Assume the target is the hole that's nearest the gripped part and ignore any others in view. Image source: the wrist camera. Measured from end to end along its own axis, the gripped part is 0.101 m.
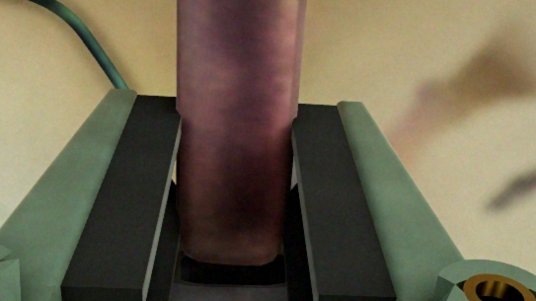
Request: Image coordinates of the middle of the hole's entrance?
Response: (235, 267)

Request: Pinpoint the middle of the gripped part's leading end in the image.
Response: (234, 257)

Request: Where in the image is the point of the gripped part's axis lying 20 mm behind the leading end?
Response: (238, 152)

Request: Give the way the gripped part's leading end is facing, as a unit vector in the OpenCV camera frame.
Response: [-0.06, 0.90, 0.44]

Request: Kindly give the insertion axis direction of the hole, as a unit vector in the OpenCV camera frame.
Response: [-0.06, 0.90, 0.44]

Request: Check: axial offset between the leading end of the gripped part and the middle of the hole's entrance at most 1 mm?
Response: Yes

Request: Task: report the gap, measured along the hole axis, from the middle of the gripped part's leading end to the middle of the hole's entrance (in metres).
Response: 0.000

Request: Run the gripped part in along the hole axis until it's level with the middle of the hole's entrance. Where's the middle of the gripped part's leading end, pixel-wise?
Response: (234, 259)

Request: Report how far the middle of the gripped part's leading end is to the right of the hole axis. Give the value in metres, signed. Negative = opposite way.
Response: 0.000

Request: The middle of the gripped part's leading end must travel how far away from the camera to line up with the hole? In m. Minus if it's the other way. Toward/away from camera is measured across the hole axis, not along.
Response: -0.003

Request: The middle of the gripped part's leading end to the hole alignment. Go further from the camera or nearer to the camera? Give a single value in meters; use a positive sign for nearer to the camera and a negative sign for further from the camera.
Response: 0.003

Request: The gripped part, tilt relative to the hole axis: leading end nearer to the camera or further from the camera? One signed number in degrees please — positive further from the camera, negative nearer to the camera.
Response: 0.0
